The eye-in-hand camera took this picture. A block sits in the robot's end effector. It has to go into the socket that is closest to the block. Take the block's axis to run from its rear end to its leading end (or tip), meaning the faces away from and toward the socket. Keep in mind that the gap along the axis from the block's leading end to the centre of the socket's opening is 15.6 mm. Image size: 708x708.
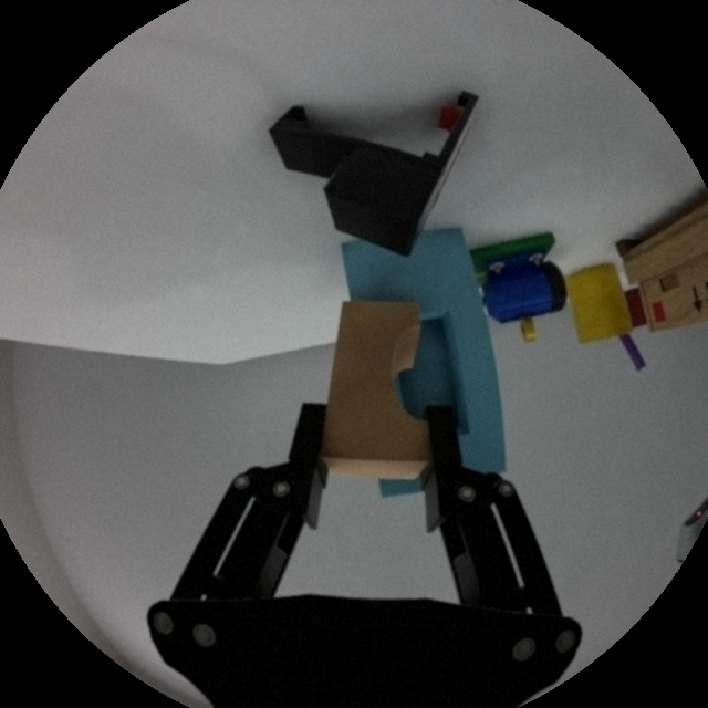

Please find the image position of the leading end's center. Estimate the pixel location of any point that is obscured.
(377, 405)

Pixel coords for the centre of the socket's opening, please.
(431, 377)

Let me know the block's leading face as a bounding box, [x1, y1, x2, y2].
[332, 345, 414, 479]

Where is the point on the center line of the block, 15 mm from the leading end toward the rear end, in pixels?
(377, 387)

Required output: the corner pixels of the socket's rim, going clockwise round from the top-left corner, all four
(388, 319), (449, 309), (469, 433), (408, 445)

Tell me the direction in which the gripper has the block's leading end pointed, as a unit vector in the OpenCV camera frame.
[0.06, 0.59, 0.81]

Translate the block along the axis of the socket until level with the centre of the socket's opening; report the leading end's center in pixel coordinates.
(377, 401)

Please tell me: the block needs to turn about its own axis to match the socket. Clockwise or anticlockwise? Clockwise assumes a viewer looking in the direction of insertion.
Anticlockwise

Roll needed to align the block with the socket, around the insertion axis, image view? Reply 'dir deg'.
ccw 11

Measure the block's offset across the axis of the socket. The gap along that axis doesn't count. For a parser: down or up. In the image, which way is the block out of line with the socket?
down

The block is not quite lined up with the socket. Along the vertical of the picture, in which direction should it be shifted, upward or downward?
Upward

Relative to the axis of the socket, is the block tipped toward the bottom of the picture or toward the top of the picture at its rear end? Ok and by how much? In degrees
Up, 31°
